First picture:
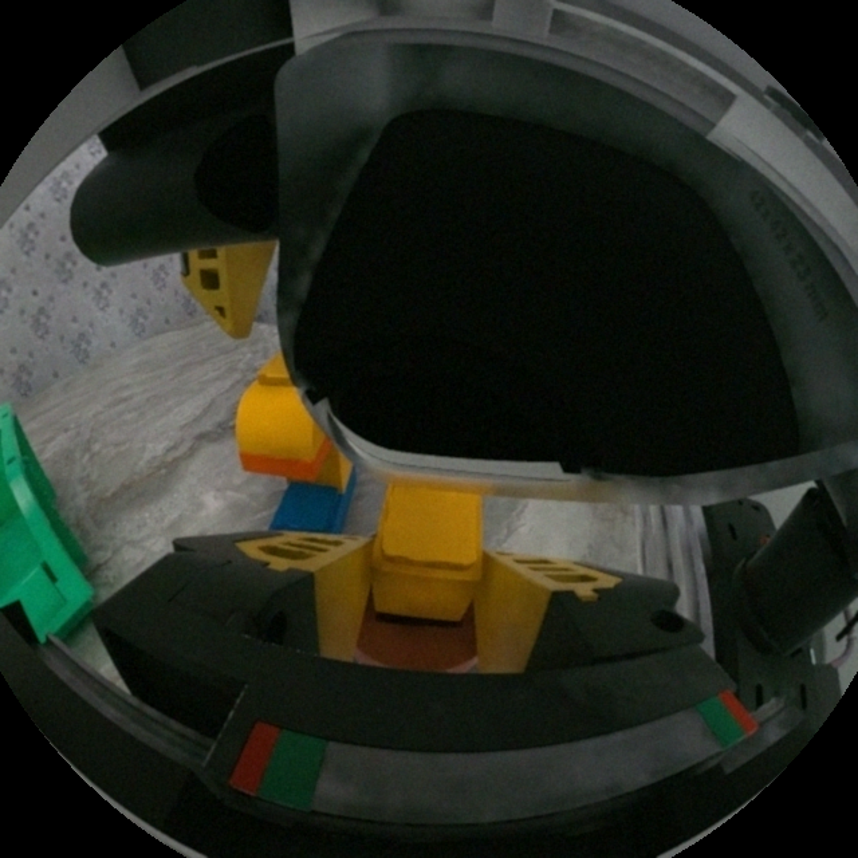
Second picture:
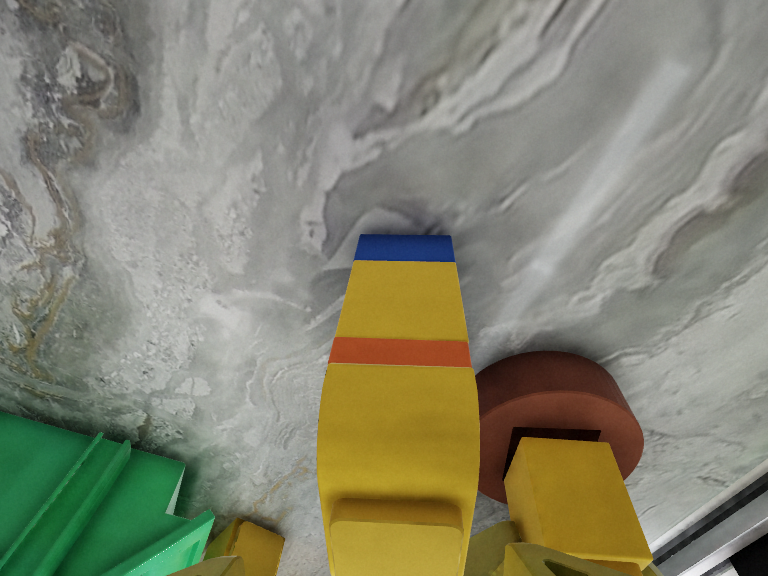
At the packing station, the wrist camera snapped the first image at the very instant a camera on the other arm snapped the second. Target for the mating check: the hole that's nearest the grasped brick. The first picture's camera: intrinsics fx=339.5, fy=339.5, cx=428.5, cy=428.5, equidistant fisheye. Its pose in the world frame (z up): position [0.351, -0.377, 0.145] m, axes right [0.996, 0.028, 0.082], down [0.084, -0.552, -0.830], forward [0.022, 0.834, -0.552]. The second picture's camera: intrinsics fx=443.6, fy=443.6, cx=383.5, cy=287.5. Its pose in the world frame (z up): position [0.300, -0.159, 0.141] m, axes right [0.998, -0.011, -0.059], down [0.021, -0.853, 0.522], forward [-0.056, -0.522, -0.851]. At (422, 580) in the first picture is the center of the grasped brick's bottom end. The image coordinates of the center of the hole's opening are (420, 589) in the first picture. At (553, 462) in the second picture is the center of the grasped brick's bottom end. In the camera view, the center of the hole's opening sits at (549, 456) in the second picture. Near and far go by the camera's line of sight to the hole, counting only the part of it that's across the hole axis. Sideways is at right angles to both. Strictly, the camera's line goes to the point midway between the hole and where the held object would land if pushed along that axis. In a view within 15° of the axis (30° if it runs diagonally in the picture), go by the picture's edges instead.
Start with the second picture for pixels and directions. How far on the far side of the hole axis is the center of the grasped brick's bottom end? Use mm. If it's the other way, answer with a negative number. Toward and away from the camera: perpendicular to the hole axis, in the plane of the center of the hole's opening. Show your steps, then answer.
The second picture: leading end at (553, 462), hole at (549, 456)
The first picture: leading end at (422, 580), hole at (420, 589)
Let g be the gap along the axis, d the offset away from the second picture's camera, and s the offset to the right in the second picture
s ≈ 0.9 mm
In the second picture it looks 2.3 mm out along the axis: 0.8 g + 0.6 d = 2.3
In the first picture it looks 3.8 mm out along the axis: 0.49 g - 0.79 d + 0.37 s = 3.8
Solving: g = 4.2 mm, d = -1.8 mm
=> -1.8

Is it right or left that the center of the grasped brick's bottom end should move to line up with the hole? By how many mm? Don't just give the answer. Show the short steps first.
Leading end at (553, 462), hole at (549, 456)
Gap along the axis ≈ 4.2 mm
Pushed straight in, it lands at (550, 453)
Its miss has a component of 2.4 px right
Scale that way ≈ 2.63 px/mm
Offset = 2.4 / 2.63 = 0.9 mm
=> 0.9 mm left

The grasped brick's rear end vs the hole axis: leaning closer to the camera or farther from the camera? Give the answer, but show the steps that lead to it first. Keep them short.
If it were straight, the grasped brick would be seen about 54° from end-on
It's seen about 61° from end-on
Its rear end leans 61 - 54 = 7° farther from the camera, so its leading end points closer to the camera
=> farther

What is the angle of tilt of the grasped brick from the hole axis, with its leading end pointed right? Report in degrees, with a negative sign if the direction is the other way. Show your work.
Leading end at (553, 462)
30 mm back along its center line: (575, 546)
If it were straight, that would be at (577, 541)
The difference has a component of 3.6 px left
At about 3.17 px/mm, that's 3.6 / 3.17 = 1.1 mm
Its rear end leans asin(1.1 / 30) = 2° that way, so its leading end points right
=> +2

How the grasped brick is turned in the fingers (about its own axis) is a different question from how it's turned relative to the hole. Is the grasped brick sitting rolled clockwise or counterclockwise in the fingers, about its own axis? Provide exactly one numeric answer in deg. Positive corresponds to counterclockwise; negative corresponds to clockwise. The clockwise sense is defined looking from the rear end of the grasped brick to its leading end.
-1
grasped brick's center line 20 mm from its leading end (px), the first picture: (426, 557)
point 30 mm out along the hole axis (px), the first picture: (426, 546)
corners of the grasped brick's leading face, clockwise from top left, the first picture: (388, 541), (463, 550), (460, 621), (375, 610)
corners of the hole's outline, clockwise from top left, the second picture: (512, 426), (601, 430), (582, 484), (501, 480)
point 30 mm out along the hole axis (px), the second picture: (571, 532)
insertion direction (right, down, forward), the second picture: [0.06, -0.52, 0.85]
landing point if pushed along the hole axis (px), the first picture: (421, 585)
